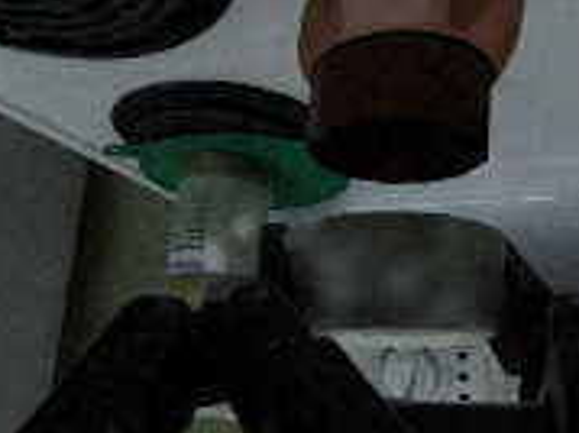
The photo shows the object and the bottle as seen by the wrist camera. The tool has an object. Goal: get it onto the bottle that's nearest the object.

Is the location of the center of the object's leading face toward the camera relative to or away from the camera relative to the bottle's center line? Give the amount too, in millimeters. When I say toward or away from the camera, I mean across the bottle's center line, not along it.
Hard to tell from this view: probably between 6 mm toward and 4 mm away. I'd look again from closer, or from another side.
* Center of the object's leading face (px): (389, 242)
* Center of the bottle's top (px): (395, 154)
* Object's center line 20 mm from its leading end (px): (389, 322)
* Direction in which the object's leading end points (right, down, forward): [0.05, -0.97, 0.23]
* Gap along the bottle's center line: 25 mm
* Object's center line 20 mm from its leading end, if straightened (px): (384, 322)
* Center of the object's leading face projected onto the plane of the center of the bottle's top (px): (395, 150)
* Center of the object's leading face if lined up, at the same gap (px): (389, 245)
